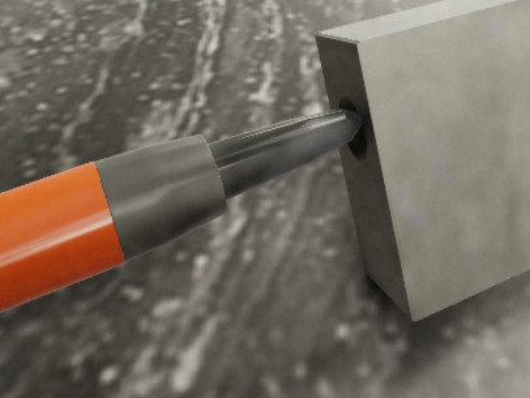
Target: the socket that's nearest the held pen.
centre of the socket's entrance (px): (352, 128)
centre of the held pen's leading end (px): (359, 119)
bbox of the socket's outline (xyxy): [338, 95, 367, 161]
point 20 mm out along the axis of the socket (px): (228, 168)
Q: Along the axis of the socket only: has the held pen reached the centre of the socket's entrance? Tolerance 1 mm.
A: yes
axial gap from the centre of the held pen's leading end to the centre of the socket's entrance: 0 mm
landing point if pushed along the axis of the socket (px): (359, 119)
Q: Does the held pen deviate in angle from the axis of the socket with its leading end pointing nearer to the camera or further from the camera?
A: further
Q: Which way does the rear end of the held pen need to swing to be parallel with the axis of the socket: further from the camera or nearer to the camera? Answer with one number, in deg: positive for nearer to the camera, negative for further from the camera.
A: -3
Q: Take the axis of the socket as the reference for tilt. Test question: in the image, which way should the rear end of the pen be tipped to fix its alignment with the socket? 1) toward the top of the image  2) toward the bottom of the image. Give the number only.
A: 1
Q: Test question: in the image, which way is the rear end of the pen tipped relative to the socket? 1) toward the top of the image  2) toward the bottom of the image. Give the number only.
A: 2
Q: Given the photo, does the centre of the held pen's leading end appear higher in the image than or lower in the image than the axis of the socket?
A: higher
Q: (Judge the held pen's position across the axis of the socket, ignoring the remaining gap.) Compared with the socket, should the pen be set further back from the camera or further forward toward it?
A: Further back
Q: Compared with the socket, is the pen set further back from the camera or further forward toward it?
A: Further forward
